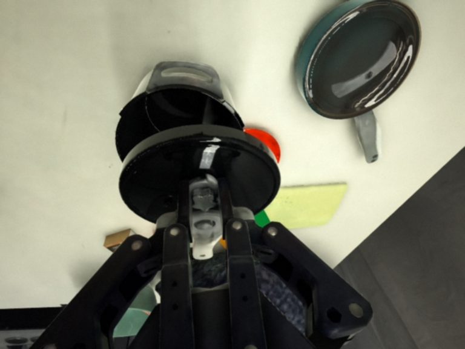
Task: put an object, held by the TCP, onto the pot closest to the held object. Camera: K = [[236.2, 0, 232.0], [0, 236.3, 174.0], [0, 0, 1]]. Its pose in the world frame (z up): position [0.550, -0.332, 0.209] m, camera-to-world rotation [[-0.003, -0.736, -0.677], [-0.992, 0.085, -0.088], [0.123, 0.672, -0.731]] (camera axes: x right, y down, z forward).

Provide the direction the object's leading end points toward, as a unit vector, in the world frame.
[0.16, -0.01, -0.99]

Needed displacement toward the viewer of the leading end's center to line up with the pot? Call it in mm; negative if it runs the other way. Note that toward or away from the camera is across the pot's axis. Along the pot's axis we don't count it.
6

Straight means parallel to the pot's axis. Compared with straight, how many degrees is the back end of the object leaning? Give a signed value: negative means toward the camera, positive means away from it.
+9°

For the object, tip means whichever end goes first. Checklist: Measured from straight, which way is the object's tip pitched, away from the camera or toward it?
The tip is pitched 9° toward the camera.

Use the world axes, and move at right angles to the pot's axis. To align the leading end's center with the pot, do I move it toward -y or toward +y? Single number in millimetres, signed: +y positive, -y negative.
16

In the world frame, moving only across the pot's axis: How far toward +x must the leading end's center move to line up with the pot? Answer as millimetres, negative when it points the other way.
8

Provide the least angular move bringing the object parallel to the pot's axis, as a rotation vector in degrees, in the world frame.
[1, 9, 0]
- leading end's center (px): (203, 183)
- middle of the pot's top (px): (183, 150)
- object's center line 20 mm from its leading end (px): (204, 204)
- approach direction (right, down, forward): [-0.12, -0.67, 0.73]
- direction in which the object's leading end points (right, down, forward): [-0.11, -0.78, 0.62]
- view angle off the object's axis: 54°
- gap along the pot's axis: 37 mm
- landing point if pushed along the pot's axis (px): (201, 155)
